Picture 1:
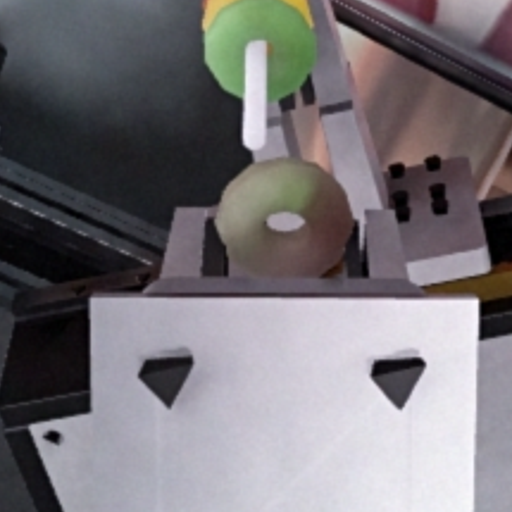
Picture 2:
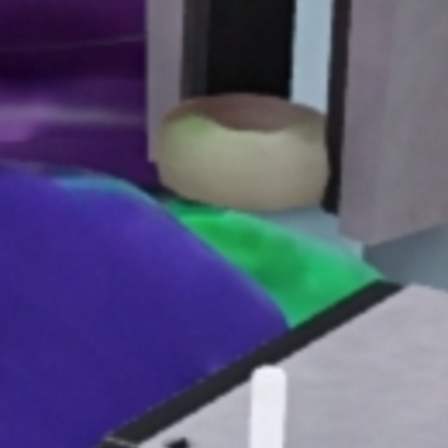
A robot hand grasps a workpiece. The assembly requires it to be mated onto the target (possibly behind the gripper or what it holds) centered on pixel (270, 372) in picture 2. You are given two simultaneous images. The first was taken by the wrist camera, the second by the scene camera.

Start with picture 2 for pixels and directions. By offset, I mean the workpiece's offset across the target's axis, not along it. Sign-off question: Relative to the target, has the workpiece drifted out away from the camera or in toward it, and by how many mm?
Out away from the camera, 3 mm

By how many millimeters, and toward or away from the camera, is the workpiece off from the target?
3 mm away from the camera.

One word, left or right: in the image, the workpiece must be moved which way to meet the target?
right

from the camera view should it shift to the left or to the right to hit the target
to the right

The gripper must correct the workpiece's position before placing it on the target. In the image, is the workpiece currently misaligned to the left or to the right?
To the left
